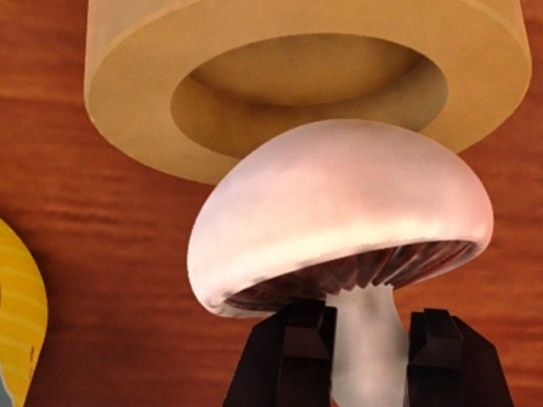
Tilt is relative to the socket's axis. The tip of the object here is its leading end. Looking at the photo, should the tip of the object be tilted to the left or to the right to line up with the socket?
To the right.

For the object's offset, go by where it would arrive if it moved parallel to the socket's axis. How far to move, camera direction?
3.3 mm toward the camera.

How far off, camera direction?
3.3 mm too far from the camera.

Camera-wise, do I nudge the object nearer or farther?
nearer

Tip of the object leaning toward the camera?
Yes

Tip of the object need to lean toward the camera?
No
